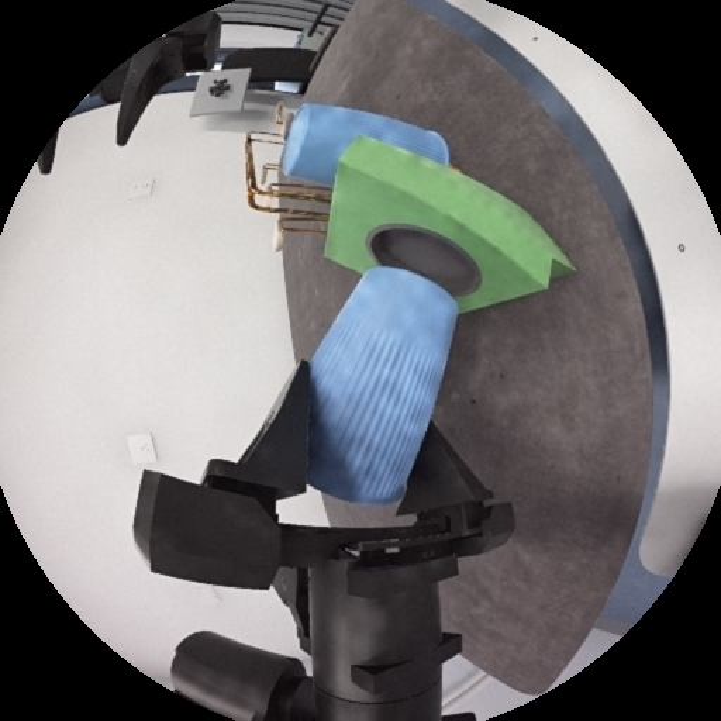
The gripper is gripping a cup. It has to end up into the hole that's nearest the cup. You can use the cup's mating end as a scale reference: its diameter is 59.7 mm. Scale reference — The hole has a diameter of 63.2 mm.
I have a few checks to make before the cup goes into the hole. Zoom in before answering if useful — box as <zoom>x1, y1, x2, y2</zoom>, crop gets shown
<zoom>260, 110, 620, 470</zoom>
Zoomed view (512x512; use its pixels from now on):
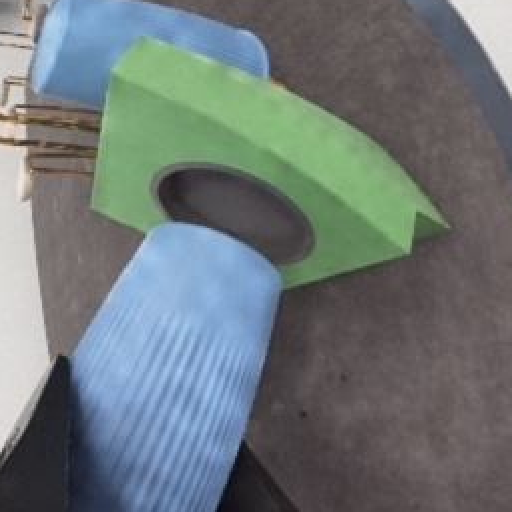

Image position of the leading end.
(215, 258)

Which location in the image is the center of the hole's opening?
(230, 220)

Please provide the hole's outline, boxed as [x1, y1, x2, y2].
[157, 168, 306, 260]

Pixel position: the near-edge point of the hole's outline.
(246, 179)

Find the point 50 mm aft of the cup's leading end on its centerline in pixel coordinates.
(167, 372)

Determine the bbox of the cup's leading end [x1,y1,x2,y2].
[150, 219, 282, 290]

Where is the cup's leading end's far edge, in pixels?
(208, 276)

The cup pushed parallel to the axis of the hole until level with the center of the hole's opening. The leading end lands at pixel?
(228, 227)

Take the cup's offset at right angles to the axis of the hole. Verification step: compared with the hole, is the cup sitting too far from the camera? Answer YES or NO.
YES

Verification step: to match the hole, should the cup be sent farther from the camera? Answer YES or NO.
NO

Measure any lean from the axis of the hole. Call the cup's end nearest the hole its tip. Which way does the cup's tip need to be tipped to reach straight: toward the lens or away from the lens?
Away from the lens, by 3°.

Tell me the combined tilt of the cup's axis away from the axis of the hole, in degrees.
3°
